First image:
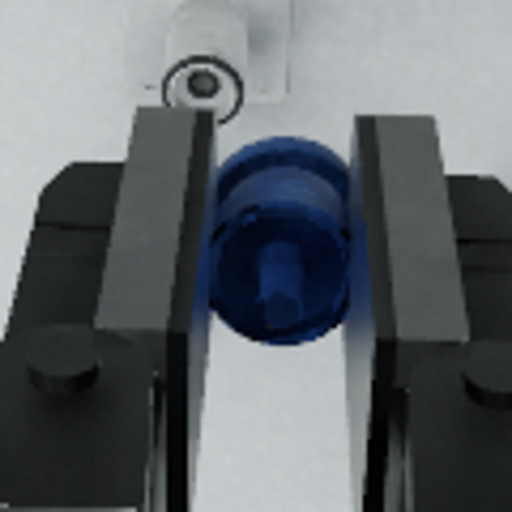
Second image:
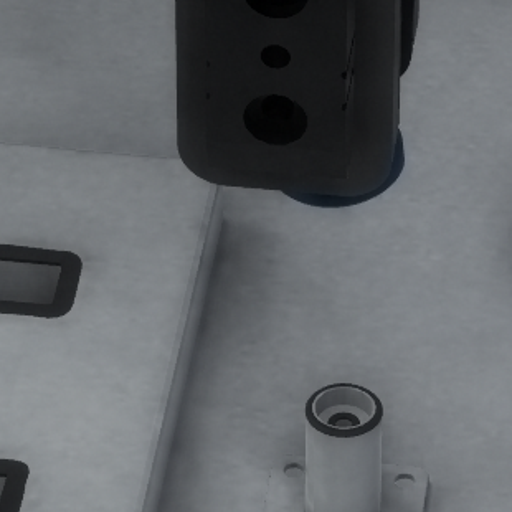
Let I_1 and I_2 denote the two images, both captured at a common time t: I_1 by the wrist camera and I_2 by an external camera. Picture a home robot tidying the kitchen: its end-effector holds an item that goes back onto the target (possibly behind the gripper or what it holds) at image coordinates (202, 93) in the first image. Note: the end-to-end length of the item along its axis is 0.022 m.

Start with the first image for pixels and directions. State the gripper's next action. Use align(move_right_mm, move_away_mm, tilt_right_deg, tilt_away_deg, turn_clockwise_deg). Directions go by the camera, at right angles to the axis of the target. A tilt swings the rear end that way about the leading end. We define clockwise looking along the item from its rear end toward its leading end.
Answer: align(-8.2, 2.3, 0, 8, 0)
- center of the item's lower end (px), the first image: [283, 207]
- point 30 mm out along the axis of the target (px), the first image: [188, 247]
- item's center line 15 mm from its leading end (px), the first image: [282, 275]
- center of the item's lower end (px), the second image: [337, 168]
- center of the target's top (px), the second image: [343, 407]
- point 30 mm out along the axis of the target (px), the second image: [349, 189]
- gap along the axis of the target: 25.9 mm
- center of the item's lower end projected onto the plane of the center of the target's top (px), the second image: [333, 355]
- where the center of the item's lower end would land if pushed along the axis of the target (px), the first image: [285, 77]
